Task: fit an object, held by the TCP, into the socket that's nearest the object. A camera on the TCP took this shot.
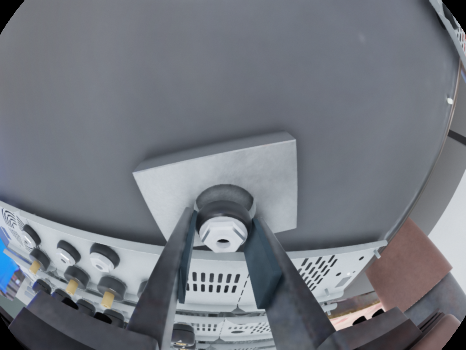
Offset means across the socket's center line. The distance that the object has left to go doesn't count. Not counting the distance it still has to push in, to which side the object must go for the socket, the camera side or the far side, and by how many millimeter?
To the camera side, 4.7 mm.
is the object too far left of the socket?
yes
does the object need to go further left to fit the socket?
no
